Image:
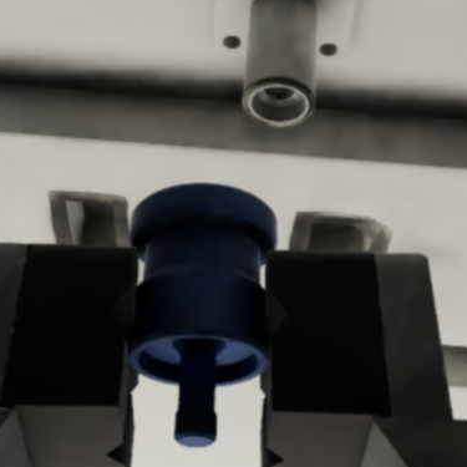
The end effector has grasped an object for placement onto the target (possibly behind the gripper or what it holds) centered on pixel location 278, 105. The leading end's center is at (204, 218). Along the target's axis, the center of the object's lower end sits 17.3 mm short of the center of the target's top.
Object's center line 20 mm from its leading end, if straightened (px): (183, 408)
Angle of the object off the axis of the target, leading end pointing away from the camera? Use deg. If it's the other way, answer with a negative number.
-4
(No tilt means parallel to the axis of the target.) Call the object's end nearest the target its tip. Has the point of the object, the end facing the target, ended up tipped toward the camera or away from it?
Toward the camera
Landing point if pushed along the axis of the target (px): (218, 89)
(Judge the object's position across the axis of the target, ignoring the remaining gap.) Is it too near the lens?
Yes
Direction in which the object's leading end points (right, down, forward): [0.02, -0.79, 0.61]
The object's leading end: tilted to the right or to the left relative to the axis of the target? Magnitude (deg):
Left, 3 degrees
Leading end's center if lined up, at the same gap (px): (271, 234)
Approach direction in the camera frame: [0.07, -0.75, 0.66]
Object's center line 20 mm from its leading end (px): (196, 415)
